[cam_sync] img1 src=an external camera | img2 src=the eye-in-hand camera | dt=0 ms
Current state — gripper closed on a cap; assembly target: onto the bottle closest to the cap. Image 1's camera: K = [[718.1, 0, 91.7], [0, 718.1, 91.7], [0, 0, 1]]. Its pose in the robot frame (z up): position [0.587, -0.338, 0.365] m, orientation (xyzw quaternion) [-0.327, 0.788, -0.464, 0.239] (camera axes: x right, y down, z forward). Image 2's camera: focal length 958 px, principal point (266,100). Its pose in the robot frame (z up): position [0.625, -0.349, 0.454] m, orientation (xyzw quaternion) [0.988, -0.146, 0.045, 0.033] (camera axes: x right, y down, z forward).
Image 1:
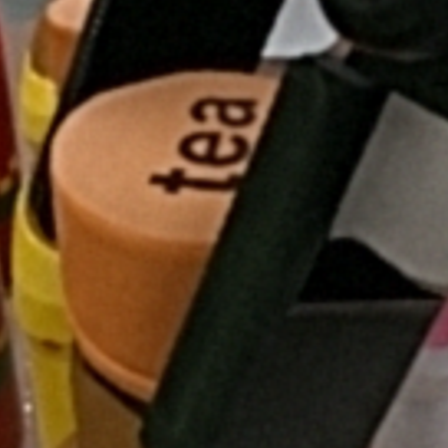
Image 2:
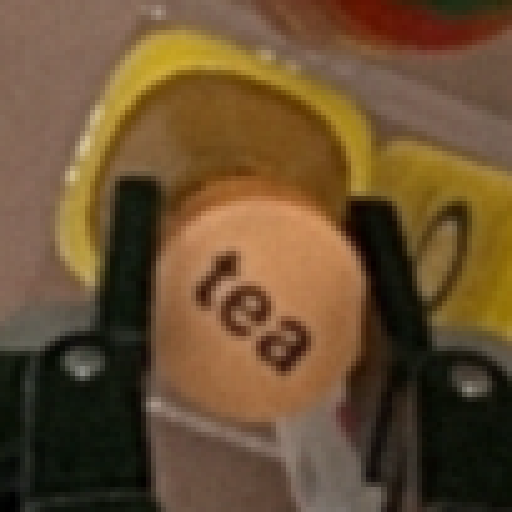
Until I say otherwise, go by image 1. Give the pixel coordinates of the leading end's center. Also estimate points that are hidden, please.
(205,298)
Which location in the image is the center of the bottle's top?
(181,337)
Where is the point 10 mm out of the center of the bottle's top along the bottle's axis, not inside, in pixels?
(179,266)
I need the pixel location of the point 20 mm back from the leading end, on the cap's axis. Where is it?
(203,147)
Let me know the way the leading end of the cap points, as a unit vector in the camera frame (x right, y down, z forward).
[0.08, 0.88, 0.47]
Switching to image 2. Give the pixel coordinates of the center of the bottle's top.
(237,247)
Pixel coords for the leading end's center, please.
(248,276)
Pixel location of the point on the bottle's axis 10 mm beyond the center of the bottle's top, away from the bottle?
(242,260)
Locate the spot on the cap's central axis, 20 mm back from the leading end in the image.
(258,309)
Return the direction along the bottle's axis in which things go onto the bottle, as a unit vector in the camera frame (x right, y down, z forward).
[-0.10, -0.05, 0.99]
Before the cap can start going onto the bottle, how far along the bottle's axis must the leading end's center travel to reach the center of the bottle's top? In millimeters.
2.5 mm
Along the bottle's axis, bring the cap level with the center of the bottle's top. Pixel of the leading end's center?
(246,272)
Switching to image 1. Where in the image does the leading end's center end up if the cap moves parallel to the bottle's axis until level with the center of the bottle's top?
(205,315)
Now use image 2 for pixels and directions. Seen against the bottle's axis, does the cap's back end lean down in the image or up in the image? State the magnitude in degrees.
Up, 0.7 degrees
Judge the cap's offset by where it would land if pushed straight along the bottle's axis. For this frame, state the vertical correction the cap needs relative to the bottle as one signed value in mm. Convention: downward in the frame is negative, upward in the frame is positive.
+4.1 mm
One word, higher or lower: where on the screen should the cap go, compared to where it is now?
higher
